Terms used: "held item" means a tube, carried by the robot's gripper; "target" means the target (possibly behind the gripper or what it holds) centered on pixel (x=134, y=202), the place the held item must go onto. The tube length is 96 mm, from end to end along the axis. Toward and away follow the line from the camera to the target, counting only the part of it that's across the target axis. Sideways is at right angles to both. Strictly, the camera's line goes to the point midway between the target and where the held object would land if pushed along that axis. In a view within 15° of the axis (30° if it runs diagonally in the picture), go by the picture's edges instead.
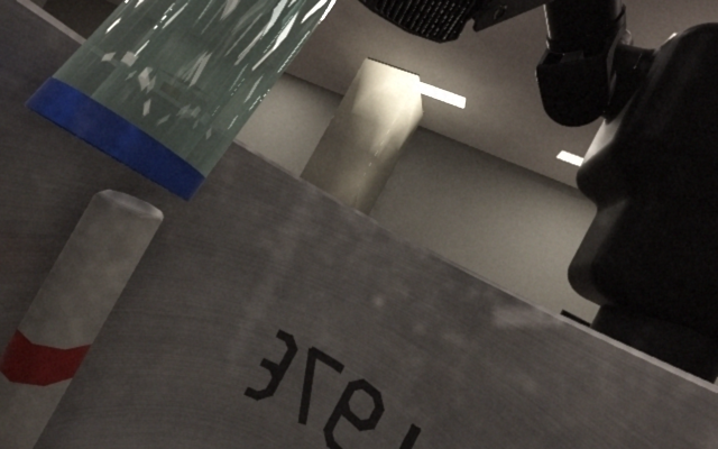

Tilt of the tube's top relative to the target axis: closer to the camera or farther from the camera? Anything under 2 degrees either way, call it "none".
Farther
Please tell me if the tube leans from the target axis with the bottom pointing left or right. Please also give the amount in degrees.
7 degrees left
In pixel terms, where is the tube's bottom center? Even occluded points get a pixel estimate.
(117, 160)
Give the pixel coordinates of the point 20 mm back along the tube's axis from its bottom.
(182, 82)
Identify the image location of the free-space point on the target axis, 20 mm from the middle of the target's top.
(182, 118)
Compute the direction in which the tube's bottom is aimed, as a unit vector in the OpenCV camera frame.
[-0.49, 0.84, -0.21]
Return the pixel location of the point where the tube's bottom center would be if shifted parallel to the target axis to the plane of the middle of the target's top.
(99, 192)
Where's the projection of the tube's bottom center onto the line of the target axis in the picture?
(150, 174)
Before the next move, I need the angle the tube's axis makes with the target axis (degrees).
11
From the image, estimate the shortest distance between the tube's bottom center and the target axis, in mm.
6.4
